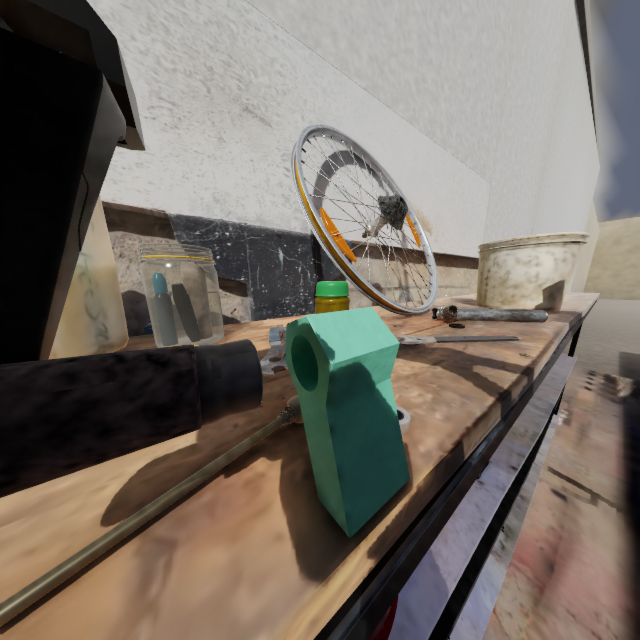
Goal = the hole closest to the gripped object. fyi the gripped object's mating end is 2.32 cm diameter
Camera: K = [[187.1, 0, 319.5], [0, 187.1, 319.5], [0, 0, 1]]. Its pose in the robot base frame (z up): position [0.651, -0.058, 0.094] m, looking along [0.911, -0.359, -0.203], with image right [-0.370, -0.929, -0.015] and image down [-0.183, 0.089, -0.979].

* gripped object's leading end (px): [253, 372]
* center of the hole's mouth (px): [303, 362]
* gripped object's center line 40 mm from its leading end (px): [59, 416]
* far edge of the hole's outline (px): [292, 365]
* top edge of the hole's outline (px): [296, 335]
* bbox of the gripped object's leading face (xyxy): [244, 338, 265, 407]
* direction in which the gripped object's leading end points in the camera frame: [0.81, -0.07, 0.58]
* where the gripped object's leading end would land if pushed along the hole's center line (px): [308, 357]
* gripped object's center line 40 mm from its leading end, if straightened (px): [67, 421]

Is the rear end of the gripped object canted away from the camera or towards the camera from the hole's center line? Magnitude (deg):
towards, 3.9°

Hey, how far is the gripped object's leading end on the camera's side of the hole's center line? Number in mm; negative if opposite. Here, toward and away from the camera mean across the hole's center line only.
6

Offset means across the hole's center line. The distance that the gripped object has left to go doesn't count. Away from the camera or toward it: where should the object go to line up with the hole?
Away from it

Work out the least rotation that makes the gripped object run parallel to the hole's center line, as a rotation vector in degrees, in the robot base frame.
[-4, -1, -3]

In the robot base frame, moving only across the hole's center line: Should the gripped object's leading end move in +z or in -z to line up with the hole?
-z

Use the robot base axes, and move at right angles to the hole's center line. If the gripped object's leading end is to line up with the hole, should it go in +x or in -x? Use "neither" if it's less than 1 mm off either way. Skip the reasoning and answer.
+x

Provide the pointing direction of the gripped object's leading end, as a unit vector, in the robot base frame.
[0.24, -0.97, -0.06]

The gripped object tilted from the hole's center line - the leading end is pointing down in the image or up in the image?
down
